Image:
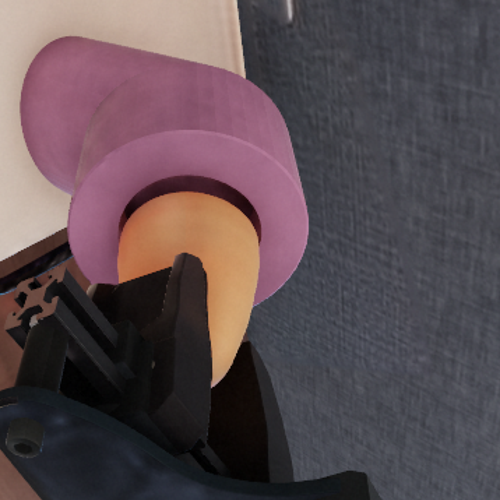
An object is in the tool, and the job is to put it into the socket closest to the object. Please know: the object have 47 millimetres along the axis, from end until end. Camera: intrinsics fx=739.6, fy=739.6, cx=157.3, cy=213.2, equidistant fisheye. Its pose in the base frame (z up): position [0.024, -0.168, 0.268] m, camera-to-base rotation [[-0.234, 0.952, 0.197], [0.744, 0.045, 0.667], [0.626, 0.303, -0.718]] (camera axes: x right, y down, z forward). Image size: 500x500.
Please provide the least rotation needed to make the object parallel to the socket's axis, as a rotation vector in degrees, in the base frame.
[0, 0, 0]
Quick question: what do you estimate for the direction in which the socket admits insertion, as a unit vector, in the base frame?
[-0.41, 0.53, -0.74]
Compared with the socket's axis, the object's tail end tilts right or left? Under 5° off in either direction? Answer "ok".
ok
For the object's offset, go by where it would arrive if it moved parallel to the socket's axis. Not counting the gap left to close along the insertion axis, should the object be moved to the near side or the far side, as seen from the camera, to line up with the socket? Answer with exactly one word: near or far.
near
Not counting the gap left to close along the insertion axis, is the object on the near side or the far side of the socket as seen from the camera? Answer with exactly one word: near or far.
far
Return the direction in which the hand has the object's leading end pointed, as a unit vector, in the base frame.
[-0.41, 0.54, -0.74]
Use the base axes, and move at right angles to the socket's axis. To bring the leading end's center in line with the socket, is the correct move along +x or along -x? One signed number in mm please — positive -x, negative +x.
+2
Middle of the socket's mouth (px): [188, 236]
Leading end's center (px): [187, 248]
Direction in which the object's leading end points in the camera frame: [0.04, -0.59, 0.81]
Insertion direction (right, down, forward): [0.03, -0.59, 0.81]
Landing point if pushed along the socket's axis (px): [187, 243]
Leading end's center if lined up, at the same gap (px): [188, 241]
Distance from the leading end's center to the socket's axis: 2 mm
